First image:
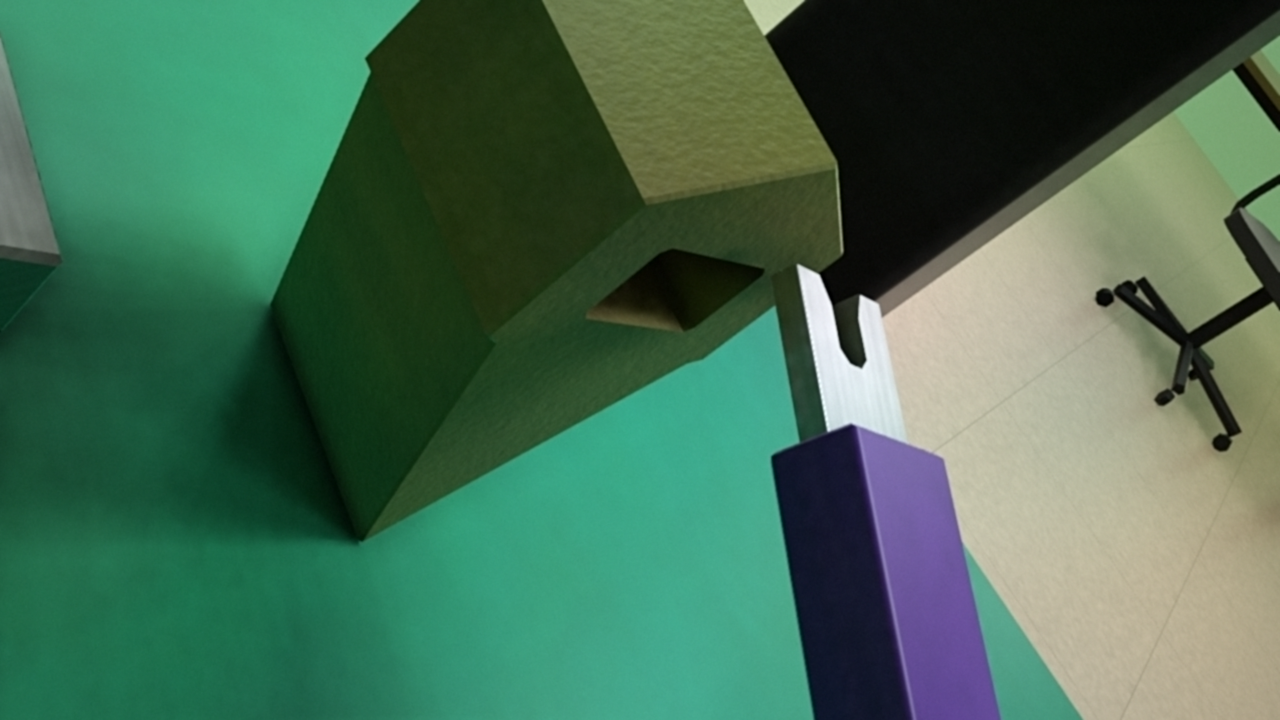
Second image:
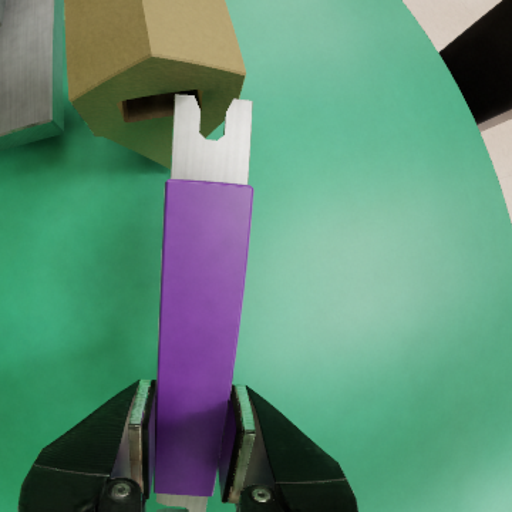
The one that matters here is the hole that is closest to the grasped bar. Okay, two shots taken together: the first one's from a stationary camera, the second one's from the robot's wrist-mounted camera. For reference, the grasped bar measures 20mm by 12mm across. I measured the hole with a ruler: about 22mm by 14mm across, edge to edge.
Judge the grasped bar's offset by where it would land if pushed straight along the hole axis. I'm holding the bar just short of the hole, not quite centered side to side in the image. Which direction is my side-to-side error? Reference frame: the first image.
Rightward.

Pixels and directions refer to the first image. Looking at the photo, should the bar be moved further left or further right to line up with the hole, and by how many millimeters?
Further left, 15.7 mm

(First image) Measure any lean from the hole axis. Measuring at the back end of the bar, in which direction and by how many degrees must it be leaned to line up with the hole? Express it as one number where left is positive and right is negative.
-16°

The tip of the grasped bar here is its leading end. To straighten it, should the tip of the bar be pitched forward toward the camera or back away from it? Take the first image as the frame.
The tip should be pitched forward toward the camera.

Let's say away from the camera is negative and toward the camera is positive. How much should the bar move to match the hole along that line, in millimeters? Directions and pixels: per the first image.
+6.5 mm

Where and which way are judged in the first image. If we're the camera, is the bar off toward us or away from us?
away from us

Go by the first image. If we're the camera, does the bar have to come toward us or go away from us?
toward us
